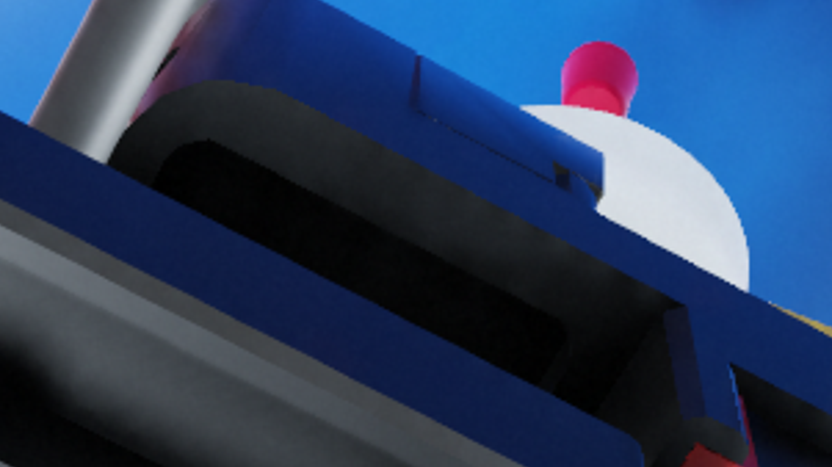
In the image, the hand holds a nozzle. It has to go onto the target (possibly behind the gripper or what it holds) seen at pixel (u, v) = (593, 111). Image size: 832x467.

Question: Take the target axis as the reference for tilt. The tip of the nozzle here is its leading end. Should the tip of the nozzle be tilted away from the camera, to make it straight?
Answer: Yes
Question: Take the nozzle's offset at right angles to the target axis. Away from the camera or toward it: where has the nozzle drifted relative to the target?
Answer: Toward it
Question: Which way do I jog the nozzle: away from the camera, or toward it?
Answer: away
